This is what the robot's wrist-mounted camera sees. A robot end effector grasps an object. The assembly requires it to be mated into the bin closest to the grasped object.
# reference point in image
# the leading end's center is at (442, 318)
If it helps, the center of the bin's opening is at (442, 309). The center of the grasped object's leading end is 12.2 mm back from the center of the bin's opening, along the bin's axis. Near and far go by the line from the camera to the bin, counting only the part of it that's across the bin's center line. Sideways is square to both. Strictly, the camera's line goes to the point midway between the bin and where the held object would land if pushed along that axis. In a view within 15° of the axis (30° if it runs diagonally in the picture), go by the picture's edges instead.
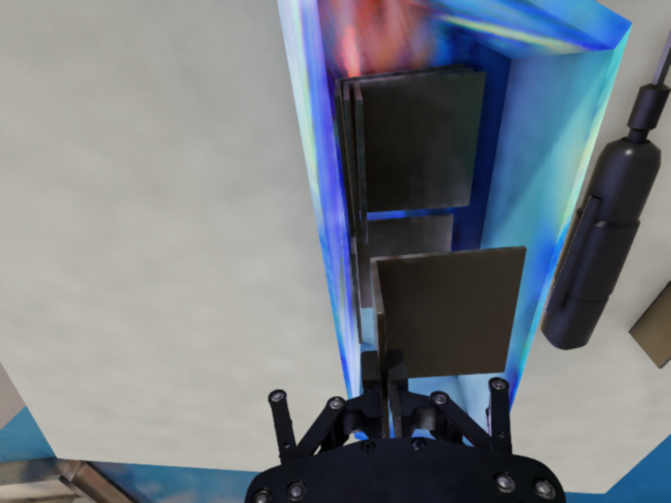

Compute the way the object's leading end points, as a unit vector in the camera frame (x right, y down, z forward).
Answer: [0.01, -0.51, 0.86]
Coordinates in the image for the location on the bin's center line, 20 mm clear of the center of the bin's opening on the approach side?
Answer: (450, 337)
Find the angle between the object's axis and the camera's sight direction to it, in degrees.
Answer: 42.8 degrees
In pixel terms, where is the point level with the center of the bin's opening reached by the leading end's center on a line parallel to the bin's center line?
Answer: (437, 302)
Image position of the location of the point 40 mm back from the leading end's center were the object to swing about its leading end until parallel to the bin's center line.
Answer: (463, 385)
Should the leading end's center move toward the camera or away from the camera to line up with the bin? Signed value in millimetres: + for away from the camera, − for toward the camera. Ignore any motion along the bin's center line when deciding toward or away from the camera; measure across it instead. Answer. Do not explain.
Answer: 6.4
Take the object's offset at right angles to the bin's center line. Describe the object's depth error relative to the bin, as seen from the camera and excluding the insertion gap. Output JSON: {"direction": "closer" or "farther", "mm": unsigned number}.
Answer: {"direction": "closer", "mm": 6.4}
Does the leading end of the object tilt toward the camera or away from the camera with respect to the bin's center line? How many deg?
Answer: away, 3.6 degrees
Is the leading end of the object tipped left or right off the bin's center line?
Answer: left
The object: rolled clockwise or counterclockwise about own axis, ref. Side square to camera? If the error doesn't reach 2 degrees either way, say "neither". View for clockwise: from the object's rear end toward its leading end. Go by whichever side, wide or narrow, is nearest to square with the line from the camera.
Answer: clockwise
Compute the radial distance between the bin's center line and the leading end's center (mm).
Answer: 6.5 mm
